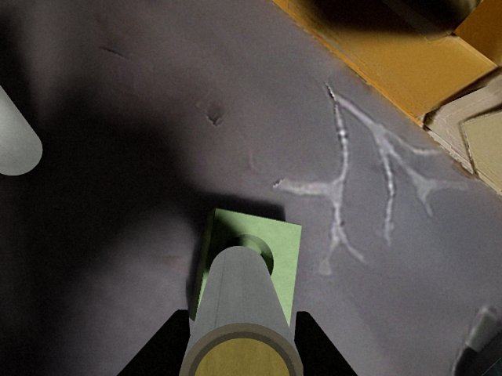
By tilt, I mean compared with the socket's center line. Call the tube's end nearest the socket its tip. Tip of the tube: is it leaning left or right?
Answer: Right.
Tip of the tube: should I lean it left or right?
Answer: Left.
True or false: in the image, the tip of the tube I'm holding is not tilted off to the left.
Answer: True
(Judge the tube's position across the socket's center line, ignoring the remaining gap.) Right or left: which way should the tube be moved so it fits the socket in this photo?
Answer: right
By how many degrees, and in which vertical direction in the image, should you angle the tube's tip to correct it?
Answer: 12° down
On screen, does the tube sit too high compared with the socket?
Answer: No
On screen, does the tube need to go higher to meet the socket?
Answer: Yes
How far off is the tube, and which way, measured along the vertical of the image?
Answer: 6.3 mm toward the bottom
